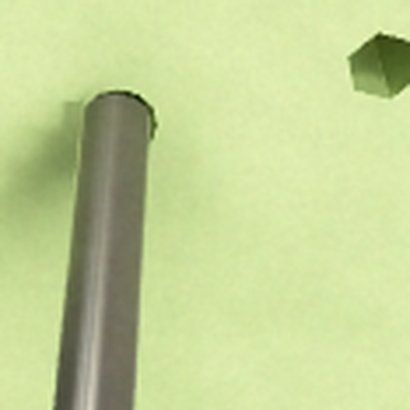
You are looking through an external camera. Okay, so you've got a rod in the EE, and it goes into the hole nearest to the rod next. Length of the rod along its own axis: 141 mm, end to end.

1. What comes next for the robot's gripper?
Tilt the rod's back end 18° towards the camera, pivoting on its leading end. Shift the rod 1.7 mm away from the camera. Then push it straight in.
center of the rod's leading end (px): (115, 118)
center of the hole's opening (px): (118, 123)
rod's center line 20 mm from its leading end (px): (100, 325)
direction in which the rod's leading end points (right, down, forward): [0.08, -0.77, 0.63]
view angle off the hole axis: 30°
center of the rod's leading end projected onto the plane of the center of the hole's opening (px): (117, 105)
